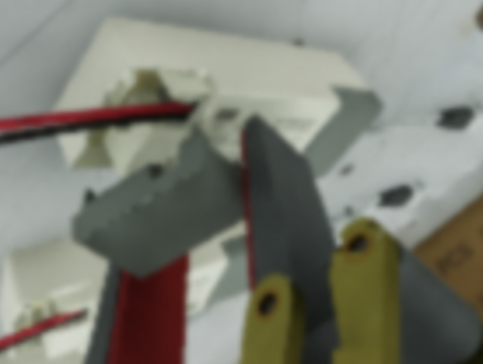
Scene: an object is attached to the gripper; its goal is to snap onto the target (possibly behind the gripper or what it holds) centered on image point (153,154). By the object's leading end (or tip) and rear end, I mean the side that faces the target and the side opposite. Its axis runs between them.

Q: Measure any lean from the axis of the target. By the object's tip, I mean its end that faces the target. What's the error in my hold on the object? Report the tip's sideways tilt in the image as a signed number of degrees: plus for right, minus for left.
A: 13°
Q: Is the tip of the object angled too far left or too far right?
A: Too far right
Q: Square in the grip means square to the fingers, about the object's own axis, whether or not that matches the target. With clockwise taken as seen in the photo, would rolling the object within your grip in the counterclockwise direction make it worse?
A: No
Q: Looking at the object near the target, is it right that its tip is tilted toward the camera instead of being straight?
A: No
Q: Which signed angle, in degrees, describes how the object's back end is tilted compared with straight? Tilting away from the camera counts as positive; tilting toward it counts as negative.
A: -11°
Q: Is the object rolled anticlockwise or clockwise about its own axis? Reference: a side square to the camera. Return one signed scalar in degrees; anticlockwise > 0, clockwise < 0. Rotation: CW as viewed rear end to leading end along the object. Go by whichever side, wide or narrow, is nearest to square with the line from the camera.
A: 31
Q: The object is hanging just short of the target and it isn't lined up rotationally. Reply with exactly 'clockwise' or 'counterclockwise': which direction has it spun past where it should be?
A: clockwise
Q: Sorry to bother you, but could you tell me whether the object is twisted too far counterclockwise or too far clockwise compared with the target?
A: Clockwise
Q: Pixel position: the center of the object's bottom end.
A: [163, 174]
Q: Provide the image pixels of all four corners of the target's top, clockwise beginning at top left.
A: [150, 130], [188, 130], [155, 177], [118, 179]
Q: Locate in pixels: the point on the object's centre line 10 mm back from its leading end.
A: [168, 205]
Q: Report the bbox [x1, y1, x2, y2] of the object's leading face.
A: [84, 119, 240, 222]
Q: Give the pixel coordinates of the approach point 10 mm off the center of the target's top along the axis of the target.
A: [167, 184]
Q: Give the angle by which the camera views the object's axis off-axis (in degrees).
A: 51
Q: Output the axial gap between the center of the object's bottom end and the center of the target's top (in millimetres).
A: 8
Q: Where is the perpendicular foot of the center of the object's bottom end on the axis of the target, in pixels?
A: [164, 178]
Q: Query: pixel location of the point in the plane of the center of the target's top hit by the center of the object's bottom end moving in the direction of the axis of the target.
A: [152, 150]
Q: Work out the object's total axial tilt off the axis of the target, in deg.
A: 17
